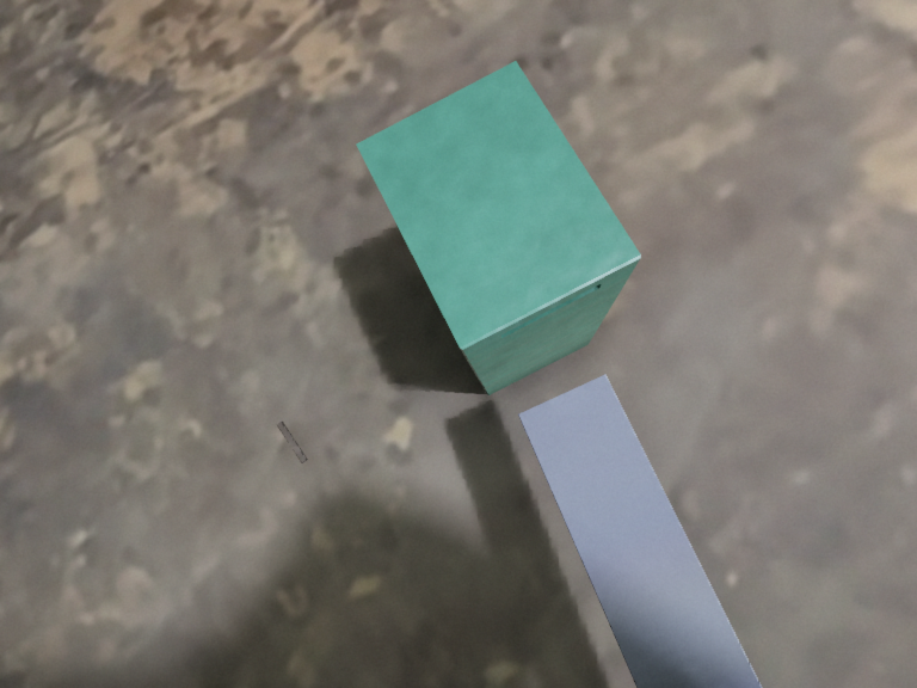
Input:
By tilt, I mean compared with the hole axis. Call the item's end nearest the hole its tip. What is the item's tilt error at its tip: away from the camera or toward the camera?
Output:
The tip is off by 3° away from the camera.

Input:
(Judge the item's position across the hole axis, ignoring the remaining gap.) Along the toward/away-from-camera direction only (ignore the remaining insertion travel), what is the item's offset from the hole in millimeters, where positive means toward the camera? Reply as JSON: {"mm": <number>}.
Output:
{"mm": -9.1}

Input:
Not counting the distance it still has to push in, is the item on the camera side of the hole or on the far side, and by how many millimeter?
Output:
On the far side, 9.1 mm.

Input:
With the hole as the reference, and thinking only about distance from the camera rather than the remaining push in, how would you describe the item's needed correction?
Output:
Closer to the camera

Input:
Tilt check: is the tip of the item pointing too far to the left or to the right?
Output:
right

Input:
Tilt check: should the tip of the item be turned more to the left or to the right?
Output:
left

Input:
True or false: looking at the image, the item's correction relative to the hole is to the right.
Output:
True

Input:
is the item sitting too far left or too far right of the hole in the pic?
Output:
too far left

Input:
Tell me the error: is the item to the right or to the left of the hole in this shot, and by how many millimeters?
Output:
To the left, 6.4 millimeters
